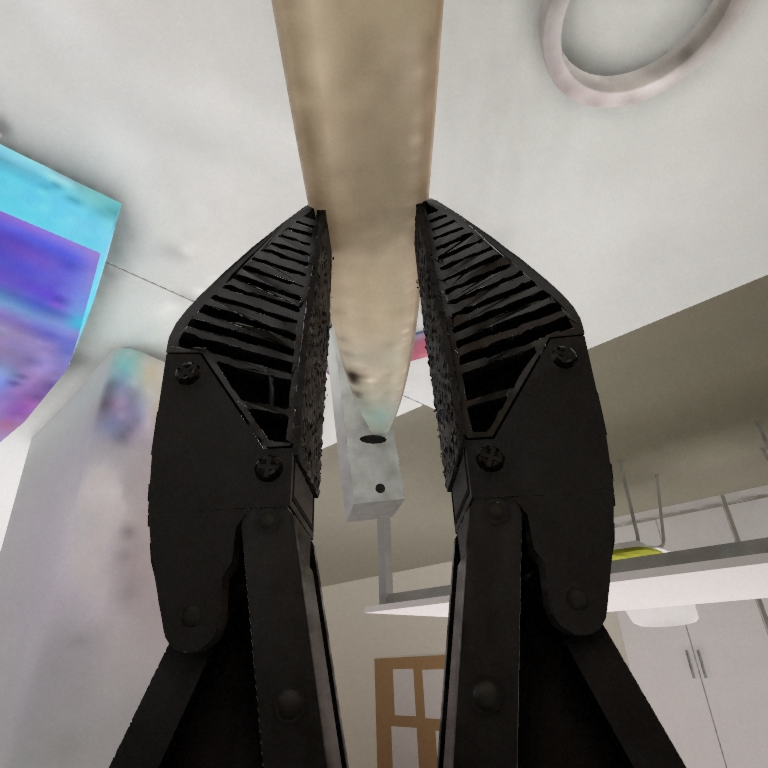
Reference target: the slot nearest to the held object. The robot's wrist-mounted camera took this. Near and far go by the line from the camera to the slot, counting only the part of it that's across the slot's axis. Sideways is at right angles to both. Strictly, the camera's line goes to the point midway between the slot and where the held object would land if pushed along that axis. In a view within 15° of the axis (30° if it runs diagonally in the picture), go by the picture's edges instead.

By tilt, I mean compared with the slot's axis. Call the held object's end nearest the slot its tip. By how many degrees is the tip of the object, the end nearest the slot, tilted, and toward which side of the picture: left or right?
9.8° to the right
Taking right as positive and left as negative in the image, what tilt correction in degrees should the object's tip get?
-9.8°
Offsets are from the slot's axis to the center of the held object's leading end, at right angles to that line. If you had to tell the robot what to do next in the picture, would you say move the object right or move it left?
I'd say move it left.
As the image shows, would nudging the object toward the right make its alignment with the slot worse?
Yes
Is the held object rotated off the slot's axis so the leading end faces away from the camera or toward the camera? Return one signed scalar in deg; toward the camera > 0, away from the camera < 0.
-3.7
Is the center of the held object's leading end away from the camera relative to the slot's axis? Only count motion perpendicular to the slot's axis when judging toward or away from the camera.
Yes
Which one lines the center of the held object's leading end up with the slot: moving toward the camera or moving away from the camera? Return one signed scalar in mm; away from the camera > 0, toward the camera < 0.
-2.9
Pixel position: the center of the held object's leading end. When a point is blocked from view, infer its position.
(380, 434)
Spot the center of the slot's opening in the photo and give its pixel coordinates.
(373, 439)
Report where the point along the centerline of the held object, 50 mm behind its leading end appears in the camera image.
(378, 384)
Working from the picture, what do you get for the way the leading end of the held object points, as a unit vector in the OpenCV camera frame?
[0.01, 0.48, 0.88]
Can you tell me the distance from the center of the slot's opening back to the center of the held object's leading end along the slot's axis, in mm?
2.4 mm
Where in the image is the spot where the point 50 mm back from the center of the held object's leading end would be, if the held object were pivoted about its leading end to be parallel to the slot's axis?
(401, 385)
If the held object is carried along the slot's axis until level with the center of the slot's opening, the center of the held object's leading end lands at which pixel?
(379, 436)
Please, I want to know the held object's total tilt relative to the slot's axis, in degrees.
10.4 degrees
